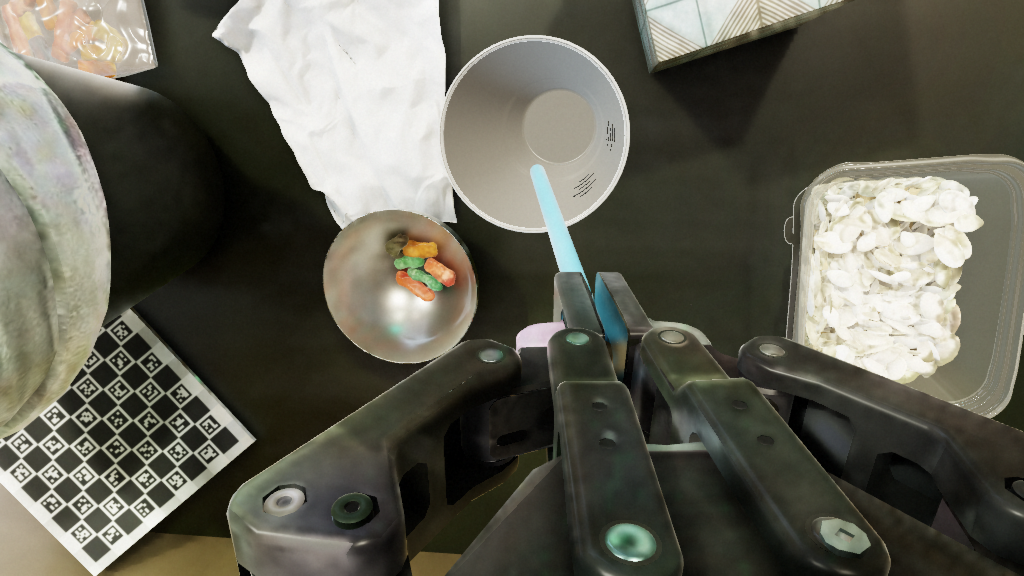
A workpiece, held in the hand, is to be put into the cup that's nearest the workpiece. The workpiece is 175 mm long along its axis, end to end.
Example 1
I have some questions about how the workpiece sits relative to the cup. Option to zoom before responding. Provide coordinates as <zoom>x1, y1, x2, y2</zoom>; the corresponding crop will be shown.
<zoom>340, 0, 820, 480</zoom>
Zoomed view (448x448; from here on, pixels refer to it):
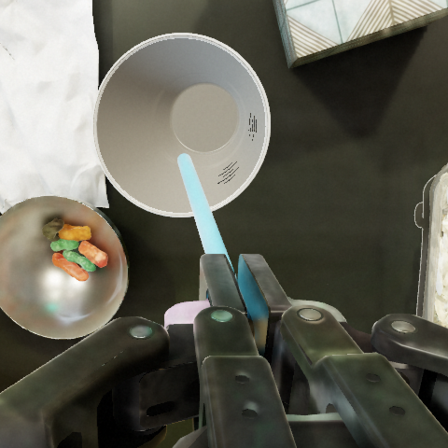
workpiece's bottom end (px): x=184, y=159
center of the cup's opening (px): x=178, y=128
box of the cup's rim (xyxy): [95, 37, 266, 213]
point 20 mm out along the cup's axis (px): x=173, y=130
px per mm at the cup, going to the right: 1.8
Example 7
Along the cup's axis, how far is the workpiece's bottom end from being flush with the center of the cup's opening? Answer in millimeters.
Can't tell exactly when looking along the axis: about 0 to 27 mm. A look from the side would settle it.
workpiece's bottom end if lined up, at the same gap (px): x=173, y=130
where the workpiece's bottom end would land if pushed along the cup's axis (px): x=188, y=156
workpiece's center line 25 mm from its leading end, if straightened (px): x=177, y=164
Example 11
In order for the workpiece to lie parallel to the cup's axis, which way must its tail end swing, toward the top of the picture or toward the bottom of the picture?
up
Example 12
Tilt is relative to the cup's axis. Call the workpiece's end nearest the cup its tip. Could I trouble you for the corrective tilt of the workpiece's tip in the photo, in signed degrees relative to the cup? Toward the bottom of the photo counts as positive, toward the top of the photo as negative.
+10.5°
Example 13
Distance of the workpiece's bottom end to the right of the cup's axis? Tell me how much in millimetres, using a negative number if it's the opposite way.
5.4
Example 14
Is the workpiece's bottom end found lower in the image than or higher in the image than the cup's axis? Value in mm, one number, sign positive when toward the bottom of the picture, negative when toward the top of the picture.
14.5
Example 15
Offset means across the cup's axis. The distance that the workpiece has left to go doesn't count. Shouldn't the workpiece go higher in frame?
Yes
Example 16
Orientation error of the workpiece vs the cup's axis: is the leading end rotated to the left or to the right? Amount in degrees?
12.2° left
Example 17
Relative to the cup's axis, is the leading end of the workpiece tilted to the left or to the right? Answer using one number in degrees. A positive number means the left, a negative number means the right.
12.2
